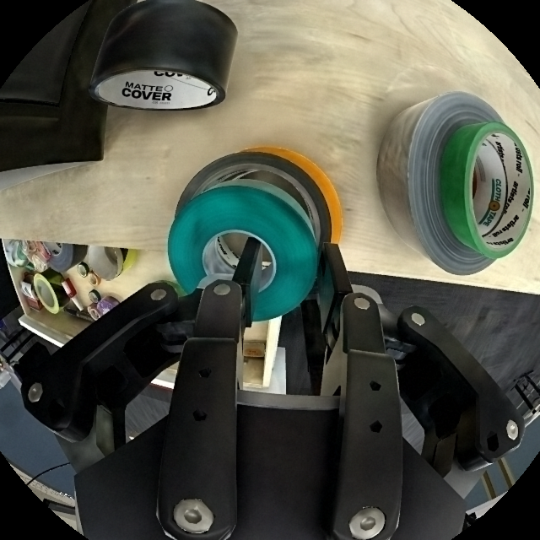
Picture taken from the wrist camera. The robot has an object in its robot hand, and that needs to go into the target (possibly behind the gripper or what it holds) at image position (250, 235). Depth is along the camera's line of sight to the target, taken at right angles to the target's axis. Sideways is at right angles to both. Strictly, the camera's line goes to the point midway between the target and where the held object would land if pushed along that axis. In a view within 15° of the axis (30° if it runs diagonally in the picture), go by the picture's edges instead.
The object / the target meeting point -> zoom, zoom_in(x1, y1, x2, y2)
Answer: zoom_in(110, 90, 320, 300)
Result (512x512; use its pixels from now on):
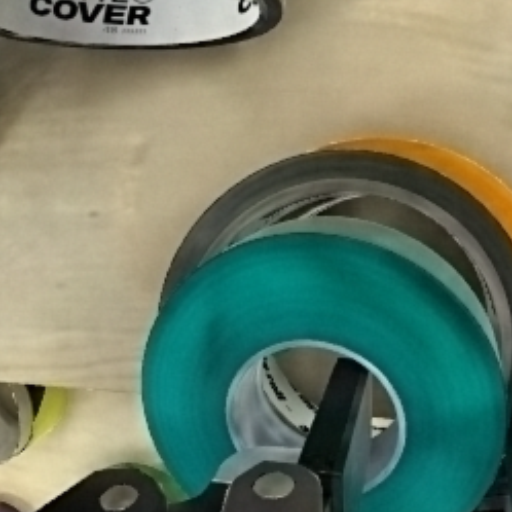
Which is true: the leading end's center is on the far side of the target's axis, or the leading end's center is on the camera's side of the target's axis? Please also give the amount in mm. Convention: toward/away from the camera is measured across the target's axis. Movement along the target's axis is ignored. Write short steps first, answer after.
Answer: Leading end at x=332, y=381, target at x=342, y=352
Gap along the axis ≈ 10.8 mm
Pushed straight in, it lands at x=339, y=368
Its miss has a component of 15.1 px away from the camera
Scale that way ≈ 4.04 px/mm
Offset = 15.1 / 4.04 = 3.7 mm
Answer: 3.7 mm to the far side
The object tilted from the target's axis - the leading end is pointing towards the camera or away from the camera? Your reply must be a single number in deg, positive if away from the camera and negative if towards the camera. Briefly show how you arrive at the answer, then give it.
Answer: If it were straight, the object would be seen about 19° from end-on
It's seen about 28° from end-on
Its rear end leans 28 - 19 = 9° away from the camera, so its leading end points towards the camera
Answer: -9
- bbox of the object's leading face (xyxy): [180, 215, 499, 511]
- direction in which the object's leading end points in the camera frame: [0.09, -0.52, 0.85]
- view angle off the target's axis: 16°
